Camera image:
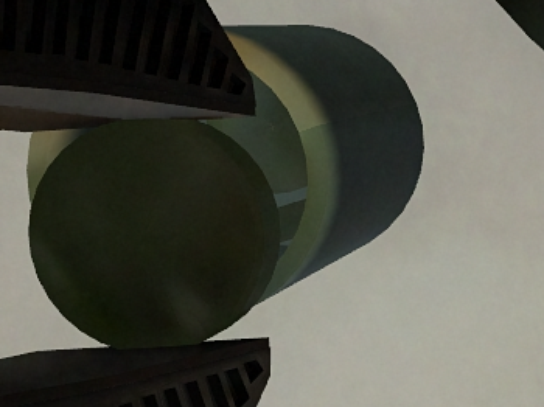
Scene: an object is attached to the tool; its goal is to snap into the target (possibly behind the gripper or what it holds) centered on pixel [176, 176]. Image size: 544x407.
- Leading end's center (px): [167, 229]
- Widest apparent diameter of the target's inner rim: 265 px
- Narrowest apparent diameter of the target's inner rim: 255 px
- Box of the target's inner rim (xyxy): [46, 47, 307, 304]
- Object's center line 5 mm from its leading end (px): [150, 235]
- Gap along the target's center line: 26 mm
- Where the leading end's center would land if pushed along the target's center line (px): [233, 206]
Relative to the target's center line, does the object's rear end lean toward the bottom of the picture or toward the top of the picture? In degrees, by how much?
0°
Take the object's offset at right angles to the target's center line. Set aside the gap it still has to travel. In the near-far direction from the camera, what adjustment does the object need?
Move it farther from the camera.
